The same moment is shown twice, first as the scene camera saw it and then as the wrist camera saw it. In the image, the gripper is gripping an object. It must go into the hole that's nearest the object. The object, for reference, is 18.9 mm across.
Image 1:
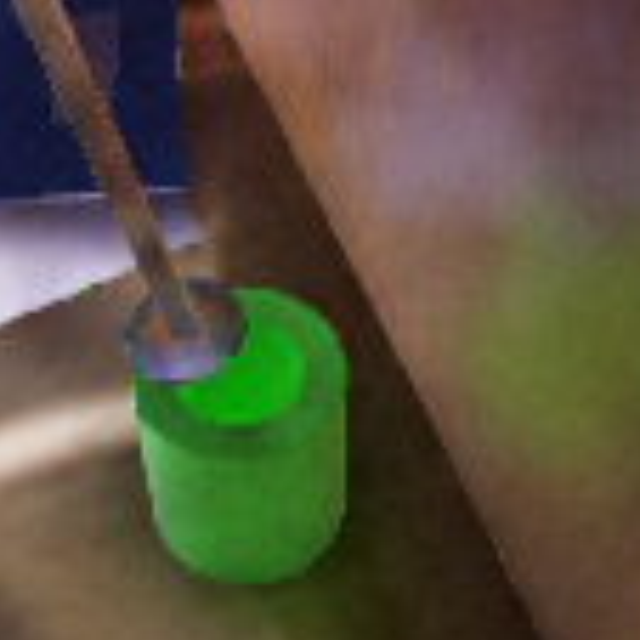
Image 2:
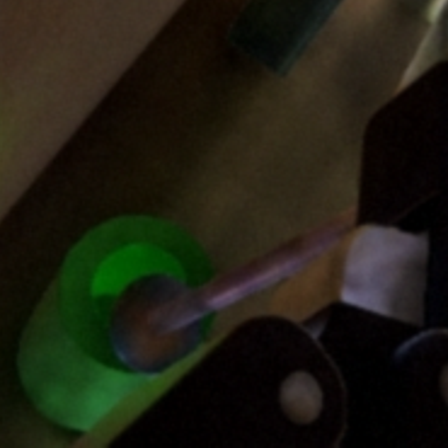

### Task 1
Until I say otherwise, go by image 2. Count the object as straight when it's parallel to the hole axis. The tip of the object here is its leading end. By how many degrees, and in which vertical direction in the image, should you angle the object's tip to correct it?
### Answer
6° down
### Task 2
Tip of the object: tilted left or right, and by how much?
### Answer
Left by 8°
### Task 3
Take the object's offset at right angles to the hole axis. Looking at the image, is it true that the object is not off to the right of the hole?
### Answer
No
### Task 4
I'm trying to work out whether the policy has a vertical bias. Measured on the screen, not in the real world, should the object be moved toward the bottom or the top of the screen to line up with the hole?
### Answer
Top
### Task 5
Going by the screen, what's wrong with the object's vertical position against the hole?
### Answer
It's low
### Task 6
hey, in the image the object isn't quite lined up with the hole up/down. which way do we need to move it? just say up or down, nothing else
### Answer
up
